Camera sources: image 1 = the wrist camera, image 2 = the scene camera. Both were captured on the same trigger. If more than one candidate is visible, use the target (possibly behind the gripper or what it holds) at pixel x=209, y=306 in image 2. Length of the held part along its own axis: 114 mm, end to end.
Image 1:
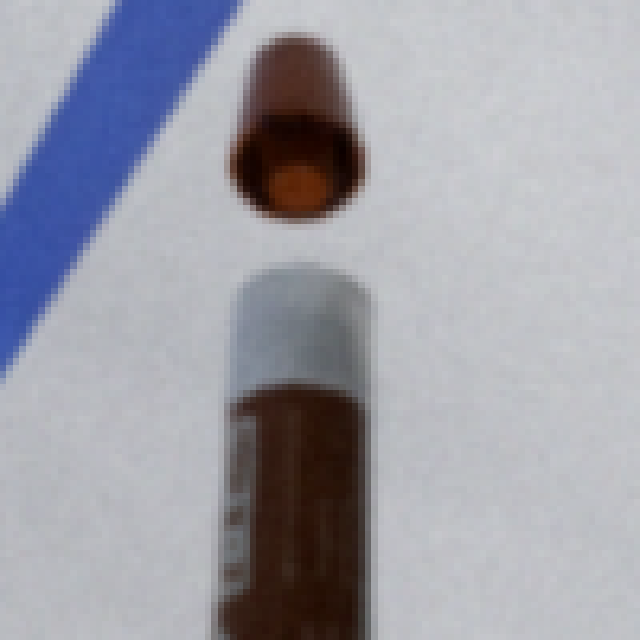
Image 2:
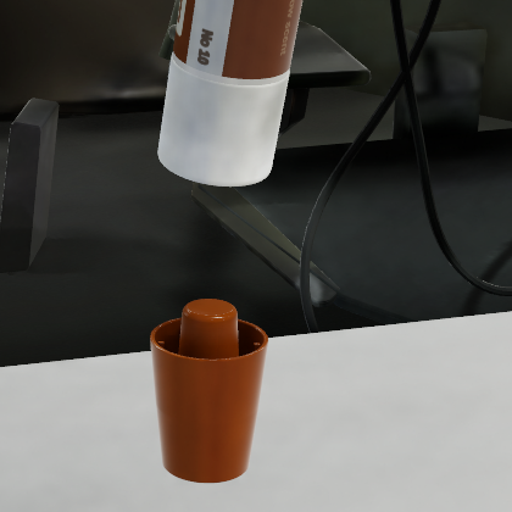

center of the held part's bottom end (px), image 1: [302, 308]
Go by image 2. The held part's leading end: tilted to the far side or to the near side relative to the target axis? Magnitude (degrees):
9 degrees to the far side
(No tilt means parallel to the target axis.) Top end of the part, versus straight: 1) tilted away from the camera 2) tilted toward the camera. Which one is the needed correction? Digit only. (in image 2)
1
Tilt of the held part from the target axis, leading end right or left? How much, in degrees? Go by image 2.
7 degrees left
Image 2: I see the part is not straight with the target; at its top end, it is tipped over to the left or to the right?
It is tipped to the right.
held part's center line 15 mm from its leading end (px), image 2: [229, 70]
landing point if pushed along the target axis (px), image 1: [299, 190]
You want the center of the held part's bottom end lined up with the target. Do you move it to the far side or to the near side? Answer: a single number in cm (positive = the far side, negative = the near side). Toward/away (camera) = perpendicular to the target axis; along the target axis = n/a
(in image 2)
-0.02
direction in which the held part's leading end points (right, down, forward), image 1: [0.02, -0.86, 0.51]
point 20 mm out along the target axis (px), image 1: [301, 287]
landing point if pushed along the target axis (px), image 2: [210, 306]
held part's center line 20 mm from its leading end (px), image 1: [298, 445]
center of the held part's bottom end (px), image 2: [214, 161]
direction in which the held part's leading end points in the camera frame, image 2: [-0.10, 0.85, 0.52]
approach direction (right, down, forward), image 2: [0.01, 0.93, 0.38]
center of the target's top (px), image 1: [298, 190]
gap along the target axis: 2.41 cm
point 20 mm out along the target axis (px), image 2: [213, 187]
